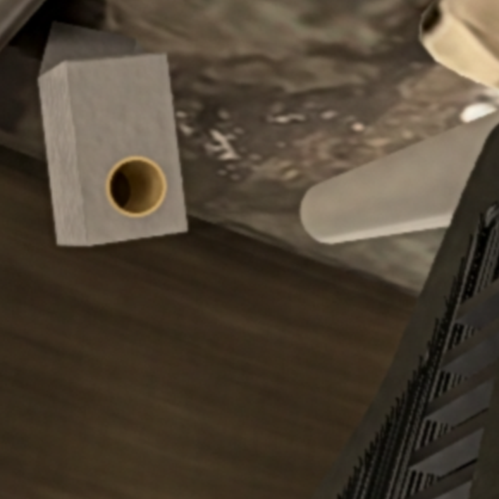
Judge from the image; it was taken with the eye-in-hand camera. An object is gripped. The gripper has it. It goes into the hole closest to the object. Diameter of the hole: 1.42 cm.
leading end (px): (326,213)
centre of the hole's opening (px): (136,186)
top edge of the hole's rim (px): (137,159)
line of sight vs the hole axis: 13°
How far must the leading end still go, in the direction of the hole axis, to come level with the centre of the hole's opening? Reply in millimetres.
Unclear when looking along the axis: about 111 to 149 mm. A side view would settle it.
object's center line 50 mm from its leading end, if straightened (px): (460,207)
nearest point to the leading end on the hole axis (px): (333,158)
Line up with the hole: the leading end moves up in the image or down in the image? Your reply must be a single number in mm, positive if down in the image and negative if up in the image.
-9.3
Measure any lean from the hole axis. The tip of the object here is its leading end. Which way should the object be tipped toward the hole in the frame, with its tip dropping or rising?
rising
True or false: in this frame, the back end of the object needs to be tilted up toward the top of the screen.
False
